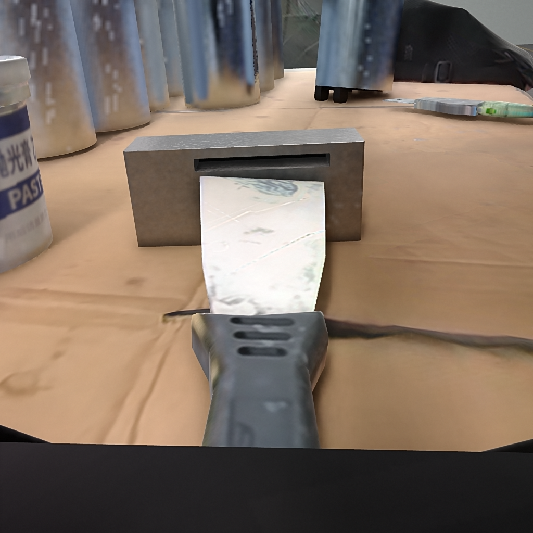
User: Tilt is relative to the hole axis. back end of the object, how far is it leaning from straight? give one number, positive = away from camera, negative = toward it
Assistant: +6°

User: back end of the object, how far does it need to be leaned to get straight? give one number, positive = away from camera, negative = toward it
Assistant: -6°

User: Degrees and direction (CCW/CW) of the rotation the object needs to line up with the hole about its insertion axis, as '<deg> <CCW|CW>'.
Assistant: 5 CCW

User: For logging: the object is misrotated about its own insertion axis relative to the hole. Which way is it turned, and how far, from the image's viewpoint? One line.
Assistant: clockwise 5 degrees

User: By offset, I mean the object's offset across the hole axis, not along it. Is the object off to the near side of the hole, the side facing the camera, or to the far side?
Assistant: far

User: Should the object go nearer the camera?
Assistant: Yes

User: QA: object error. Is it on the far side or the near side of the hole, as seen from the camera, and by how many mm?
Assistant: Far side, 6.9 mm
